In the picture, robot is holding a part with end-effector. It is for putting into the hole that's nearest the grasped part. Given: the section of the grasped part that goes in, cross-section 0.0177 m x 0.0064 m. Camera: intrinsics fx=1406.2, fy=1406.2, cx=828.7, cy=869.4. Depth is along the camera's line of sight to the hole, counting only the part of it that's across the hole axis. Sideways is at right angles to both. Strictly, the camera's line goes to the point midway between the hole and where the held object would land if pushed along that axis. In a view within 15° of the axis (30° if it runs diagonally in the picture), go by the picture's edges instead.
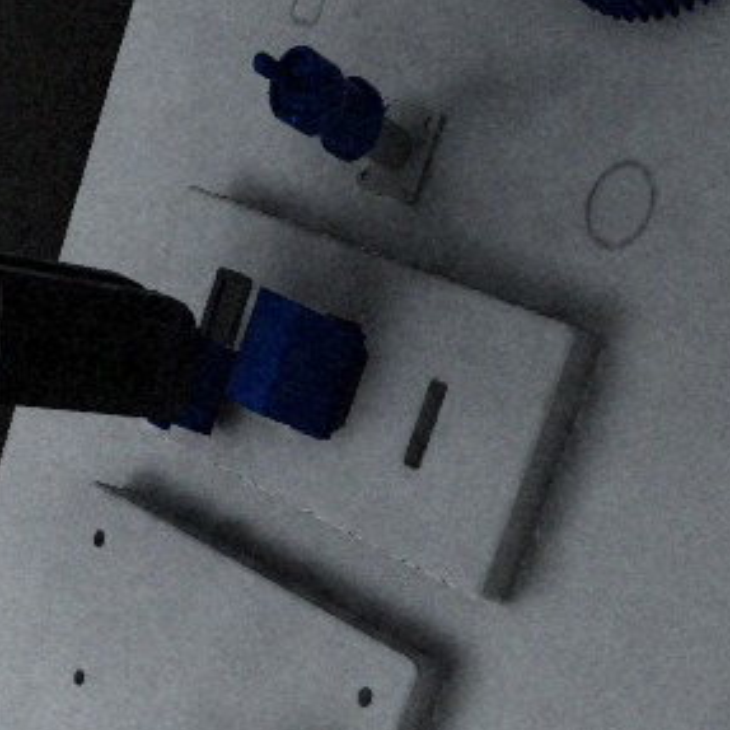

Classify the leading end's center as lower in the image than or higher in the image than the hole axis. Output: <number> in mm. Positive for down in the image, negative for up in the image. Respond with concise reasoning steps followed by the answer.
Leading end at x=215, y=390, hole at x=218, y=328
Gap along the axis ≈ 2.5 mm
Pushed straight in, it lands at x=225, y=394
Its miss has a component of 58.0 px down in the image
Scale that way ≈ 5.02 px/mm
Offset = 58.0 / 5.02 = 11.6 mm
Answer: 11.6
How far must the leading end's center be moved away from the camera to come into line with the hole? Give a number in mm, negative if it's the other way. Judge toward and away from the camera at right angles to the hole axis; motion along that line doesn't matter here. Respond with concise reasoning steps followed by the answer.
Leading end at x=215, y=390, hole at x=218, y=328
Gap along the axis ≈ 2.5 mm
Pushed straight in, it lands at x=225, y=394
Its miss has a component of 25.5 px towards the camera
Scale that way ≈ 3.18 px/mm
Offset = 25.5 / 3.18 = 8.0 mm
Answer: 8.0
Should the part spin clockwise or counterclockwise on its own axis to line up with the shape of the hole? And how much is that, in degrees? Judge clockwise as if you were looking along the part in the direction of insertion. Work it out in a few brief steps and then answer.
Across its leading end, its midline runs from x=201, y=432 to x=229, y=347
Matched to the hole, that would run from x=201, y=432 to x=228, y=347
So it's rolled about 1° clockwise
Answer: Counterclockwise, 1°
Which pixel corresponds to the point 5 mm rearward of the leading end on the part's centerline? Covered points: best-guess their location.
x=193, y=381
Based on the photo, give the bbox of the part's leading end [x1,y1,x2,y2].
[192, 342, 238, 437]
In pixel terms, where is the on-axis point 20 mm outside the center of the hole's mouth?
x=128, y=290
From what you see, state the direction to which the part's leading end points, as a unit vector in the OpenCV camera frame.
[0.51, 0.03, 0.86]
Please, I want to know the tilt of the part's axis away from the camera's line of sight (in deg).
57°
